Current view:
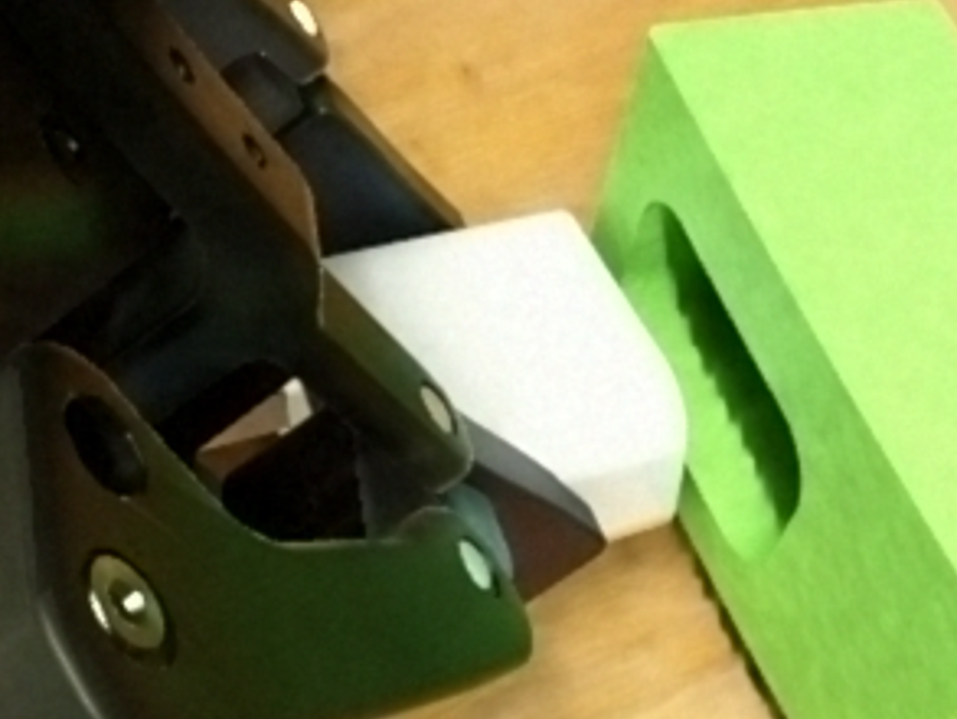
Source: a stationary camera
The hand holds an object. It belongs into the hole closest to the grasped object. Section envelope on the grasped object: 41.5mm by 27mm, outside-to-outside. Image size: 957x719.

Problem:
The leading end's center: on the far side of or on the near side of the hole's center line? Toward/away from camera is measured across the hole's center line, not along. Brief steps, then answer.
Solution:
Leading end at (608, 364), hole at (701, 383)
Gap along the axis ≈ 3.3 mm
Pushed straight in, it lands at (631, 358)
Its miss has a component of 61.6 px to the far side
Scale that way ≈ 3.12 px/mm
Offset = 61.6 / 3.12 = 19.7 mm
So: Far side
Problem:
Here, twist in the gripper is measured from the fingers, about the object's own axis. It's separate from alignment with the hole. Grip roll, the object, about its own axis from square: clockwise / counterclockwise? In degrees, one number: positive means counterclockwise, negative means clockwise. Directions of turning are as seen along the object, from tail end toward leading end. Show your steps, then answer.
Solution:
Across its leading end, its midline runs from (546, 262) to (682, 480)
Square in the fingers, that would run from (548, 247) to (678, 493)
So it's rolled about 8° counterclockwise
So: 8
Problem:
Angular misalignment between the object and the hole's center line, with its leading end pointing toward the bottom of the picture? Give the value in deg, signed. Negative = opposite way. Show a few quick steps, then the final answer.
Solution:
Leading end at (608, 364)
50 mm back along its center line: (235, 461)
If it were straight, that would be at (233, 455)
The difference has a component of 6.1 px toward the bottom of the picture
At about 8.73 px/mm, that's 6.1 / 8.73 = 0.7 mm
Its tail end leans asin(0.7 / 50) = 1° that way, so its leading end points toward the top of the picture
So: -1
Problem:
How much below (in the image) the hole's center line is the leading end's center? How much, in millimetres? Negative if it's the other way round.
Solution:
-5.0
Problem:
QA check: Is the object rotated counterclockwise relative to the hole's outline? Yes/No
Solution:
Yes
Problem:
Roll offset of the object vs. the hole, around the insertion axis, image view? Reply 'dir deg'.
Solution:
ccw 11
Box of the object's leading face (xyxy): [540, 184, 696, 547]
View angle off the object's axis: 69°
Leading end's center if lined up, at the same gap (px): (676, 389)
